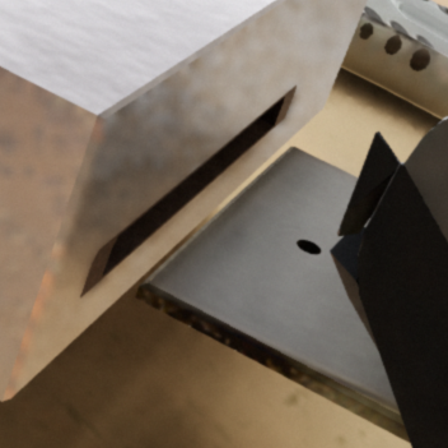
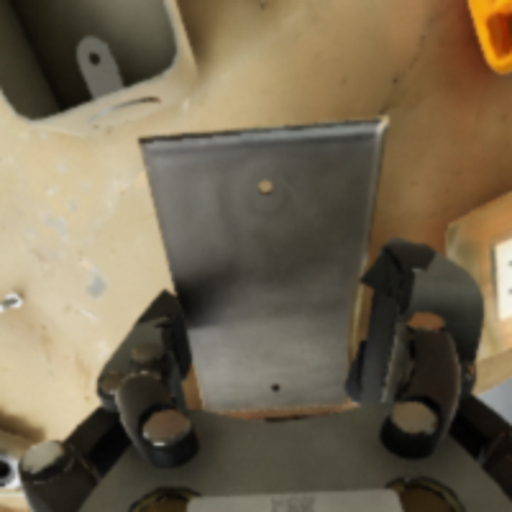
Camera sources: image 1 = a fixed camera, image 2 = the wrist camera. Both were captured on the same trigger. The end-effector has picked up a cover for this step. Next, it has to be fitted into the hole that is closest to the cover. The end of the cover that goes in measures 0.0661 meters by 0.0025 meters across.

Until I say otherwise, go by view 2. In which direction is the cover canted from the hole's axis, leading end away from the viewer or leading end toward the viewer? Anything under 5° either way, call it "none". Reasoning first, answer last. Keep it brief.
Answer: Leading end at (276, 408)
50 mm back along its center line: (272, 318)
If it were straight, that would be at (272, 318)
The difference has a component of 0.2 px away from the viewer
At about 1.57 px/mm, that's 0.2 / 1.57 = 0.1 mm
Its rear end leans asin(0.1 / 50) = 0° that way
Answer: none
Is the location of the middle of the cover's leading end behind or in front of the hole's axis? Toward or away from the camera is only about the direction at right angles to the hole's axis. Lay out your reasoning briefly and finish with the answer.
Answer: View 2: leading end at (276, 408), hole at (282, 422)
View 1: leading end at (222, 209), hole at (206, 173)
Let g be the gap along the axis, d the offset away from view 2's camera, and s the offset to the right in view 2
s ≈ -2.8 mm
In view 2 it looks 6.5 mm out along the axis: 0.64 g + 0.76 d + 0.01 s = 6.5
In view 1 it looks 4.7 mm out along the axis: 0.98 g + 0.08 d - 0.19 s = 4.7
Solving: g = 3.8 mm, d = 5.4 mm
Answer: behind
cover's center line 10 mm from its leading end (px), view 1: (279, 239)
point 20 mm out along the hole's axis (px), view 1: (323, 233)
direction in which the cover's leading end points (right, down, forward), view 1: [-0.87, -0.44, 0.23]
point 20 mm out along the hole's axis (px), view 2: (281, 392)
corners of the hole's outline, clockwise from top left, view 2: (207, 422), (356, 411), (358, 421), (206, 433)
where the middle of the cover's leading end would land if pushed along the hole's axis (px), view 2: (276, 413)
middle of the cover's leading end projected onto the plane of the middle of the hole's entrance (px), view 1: (200, 199)
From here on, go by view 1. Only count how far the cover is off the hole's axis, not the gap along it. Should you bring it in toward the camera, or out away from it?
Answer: In toward the camera
